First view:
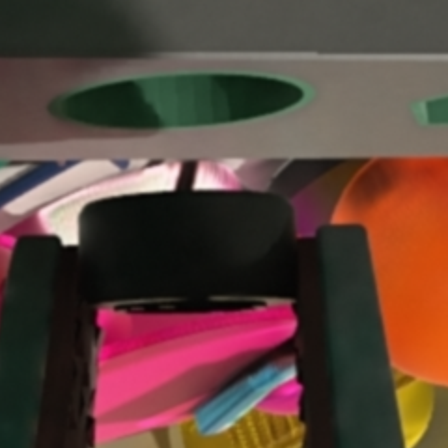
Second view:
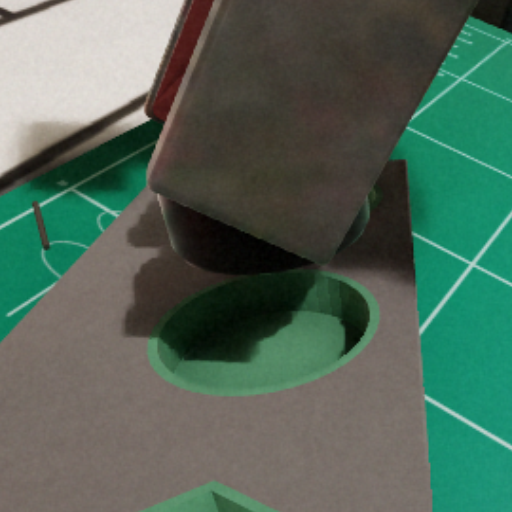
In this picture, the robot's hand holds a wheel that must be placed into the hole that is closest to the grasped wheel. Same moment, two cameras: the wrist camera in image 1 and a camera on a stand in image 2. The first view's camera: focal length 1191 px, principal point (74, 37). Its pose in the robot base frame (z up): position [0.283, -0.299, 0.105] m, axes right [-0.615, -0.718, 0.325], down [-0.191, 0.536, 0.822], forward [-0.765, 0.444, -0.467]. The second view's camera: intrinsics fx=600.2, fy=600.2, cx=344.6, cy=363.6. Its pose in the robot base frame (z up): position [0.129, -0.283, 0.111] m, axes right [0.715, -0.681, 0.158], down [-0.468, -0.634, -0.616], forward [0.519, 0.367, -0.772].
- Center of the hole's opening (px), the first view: (180, 103)
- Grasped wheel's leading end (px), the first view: (185, 204)
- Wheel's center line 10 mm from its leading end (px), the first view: (189, 295)
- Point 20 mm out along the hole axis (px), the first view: (191, 275)
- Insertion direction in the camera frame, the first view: [-0.04, -0.96, 0.27]
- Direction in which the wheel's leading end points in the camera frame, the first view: [-0.02, -0.96, 0.27]
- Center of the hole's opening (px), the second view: (264, 322)
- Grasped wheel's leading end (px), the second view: (272, 232)
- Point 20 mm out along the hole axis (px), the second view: (232, 177)
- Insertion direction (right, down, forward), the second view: [0.10, 0.81, 0.58]
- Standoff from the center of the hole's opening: 12.4 mm
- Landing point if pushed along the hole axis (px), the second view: (288, 317)
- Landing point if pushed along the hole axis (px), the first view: (178, 97)

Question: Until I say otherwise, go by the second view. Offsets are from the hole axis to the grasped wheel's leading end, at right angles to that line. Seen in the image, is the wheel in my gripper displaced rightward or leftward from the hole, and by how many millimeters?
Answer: Rightward, 3.4 mm

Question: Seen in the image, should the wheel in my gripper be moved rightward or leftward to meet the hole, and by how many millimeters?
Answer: Leftward, 3.4 mm

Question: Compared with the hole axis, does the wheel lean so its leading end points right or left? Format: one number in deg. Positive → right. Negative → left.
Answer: 0
